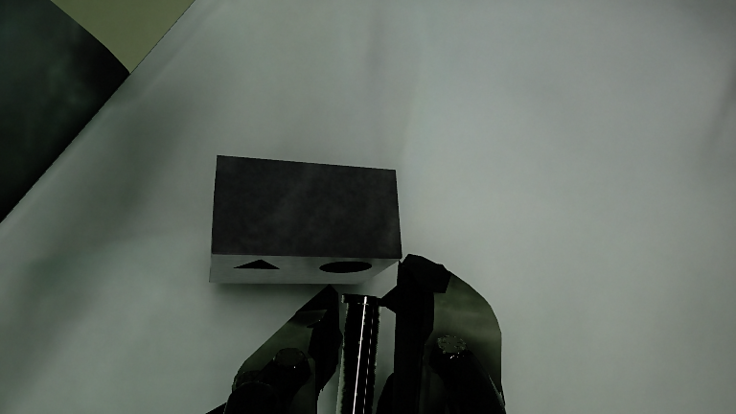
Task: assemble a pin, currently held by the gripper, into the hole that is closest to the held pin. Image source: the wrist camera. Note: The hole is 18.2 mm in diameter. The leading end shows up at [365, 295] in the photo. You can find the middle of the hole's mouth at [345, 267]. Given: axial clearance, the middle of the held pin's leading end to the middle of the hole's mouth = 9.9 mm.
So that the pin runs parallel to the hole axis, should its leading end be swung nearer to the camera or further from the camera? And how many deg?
further, 7.7 deg
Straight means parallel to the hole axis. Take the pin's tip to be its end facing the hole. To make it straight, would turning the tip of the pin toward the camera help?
No
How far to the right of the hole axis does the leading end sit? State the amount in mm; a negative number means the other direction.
6.3
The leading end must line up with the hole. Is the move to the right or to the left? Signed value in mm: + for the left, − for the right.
6.3
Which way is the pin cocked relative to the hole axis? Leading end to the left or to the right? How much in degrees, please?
right, 8.2 deg
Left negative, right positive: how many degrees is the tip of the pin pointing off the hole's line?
8.2°
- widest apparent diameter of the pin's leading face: 46 px
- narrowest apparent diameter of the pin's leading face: 1 px
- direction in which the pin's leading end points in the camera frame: [0.09, -0.97, 0.20]
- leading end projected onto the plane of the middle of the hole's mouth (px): [363, 267]
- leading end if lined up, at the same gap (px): [346, 295]
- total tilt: 11.2 deg
